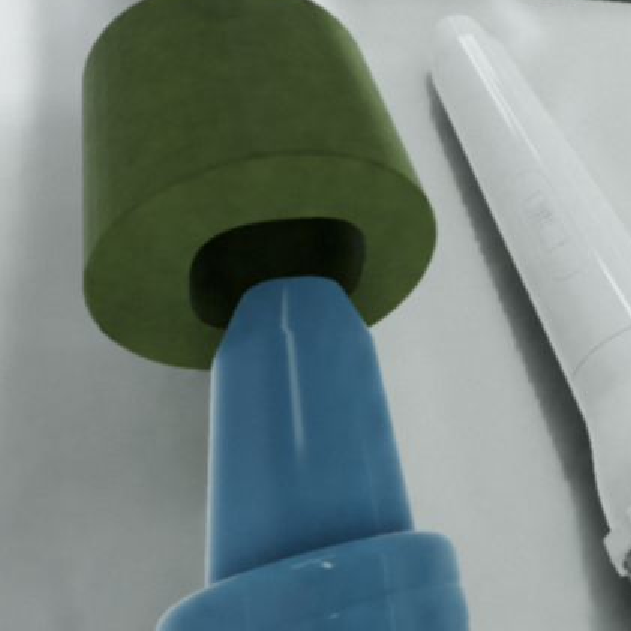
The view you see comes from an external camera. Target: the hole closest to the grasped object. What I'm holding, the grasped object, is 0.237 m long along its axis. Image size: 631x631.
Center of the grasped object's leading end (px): (290, 304)
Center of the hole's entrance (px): (282, 276)
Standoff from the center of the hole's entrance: 3 mm
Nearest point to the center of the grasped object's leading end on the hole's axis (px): (286, 293)
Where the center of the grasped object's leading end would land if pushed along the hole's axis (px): (286, 286)
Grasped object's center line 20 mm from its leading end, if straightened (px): (320, 428)

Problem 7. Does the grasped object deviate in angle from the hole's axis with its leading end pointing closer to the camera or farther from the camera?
Closer

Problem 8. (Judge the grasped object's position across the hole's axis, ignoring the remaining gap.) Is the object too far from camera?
Yes

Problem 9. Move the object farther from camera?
No
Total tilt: 11°
